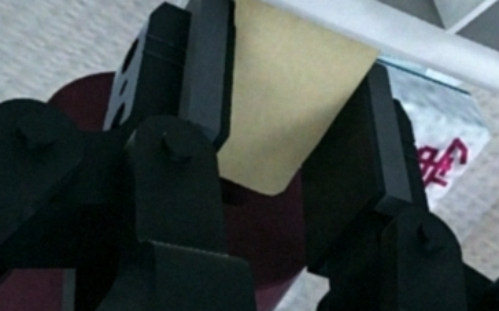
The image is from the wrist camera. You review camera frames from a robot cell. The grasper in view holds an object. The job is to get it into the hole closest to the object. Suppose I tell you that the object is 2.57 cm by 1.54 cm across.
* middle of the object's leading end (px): (221, 155)
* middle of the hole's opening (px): (188, 168)
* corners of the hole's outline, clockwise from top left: (126, 127), (240, 156), (251, 209), (129, 181)
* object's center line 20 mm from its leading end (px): (272, 78)
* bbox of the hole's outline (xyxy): [126, 127, 251, 209]
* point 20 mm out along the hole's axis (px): (232, 96)
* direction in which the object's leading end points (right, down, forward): [-0.52, 0.76, 0.39]
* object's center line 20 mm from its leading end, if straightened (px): (270, 77)
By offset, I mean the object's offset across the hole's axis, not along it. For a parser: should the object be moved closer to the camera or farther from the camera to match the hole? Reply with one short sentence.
It should be moved farther from the camera.
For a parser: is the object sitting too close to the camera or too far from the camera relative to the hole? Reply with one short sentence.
It is too close to the camera.
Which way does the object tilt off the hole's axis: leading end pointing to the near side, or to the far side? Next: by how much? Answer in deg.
0.4° to the far side
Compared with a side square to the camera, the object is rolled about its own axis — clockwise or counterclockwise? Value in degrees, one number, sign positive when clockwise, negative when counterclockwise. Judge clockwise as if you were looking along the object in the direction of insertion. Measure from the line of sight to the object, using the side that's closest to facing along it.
-19.2
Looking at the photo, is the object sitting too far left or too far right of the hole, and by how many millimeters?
Too far right, 4 mm
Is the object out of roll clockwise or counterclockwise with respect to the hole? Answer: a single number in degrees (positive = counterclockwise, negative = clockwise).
-9.3
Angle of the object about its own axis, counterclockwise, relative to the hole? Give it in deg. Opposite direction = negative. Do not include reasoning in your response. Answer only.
-9.3
